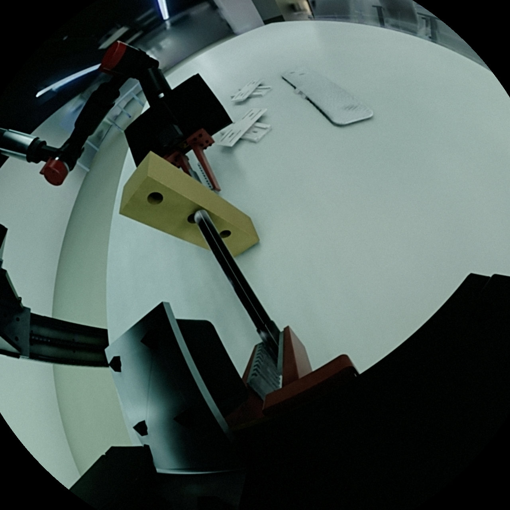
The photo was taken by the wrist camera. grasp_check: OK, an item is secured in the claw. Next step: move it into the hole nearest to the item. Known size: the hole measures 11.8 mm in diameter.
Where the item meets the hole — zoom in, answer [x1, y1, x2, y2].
[150, 160, 250, 260]
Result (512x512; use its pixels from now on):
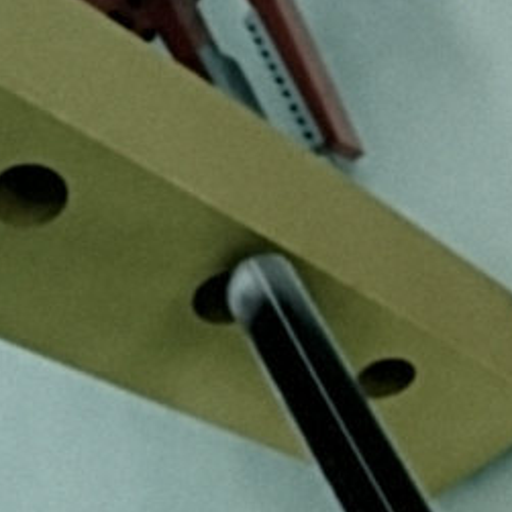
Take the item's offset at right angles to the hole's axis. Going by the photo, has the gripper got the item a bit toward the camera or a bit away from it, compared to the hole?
A bit toward the camera, 8 mm.
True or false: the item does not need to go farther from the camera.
False
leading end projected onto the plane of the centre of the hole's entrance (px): (250, 258)
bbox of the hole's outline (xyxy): [192, 272, 264, 323]
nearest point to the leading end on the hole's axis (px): (231, 315)
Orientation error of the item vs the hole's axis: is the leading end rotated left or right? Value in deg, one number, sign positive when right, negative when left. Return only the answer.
-13.1
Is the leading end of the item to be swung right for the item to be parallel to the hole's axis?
yes
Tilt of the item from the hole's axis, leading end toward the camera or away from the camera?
toward
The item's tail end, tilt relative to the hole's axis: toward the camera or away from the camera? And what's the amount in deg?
away, 4.1 degrees
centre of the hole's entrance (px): (228, 299)
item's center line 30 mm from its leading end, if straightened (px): (288, 429)
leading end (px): (253, 274)
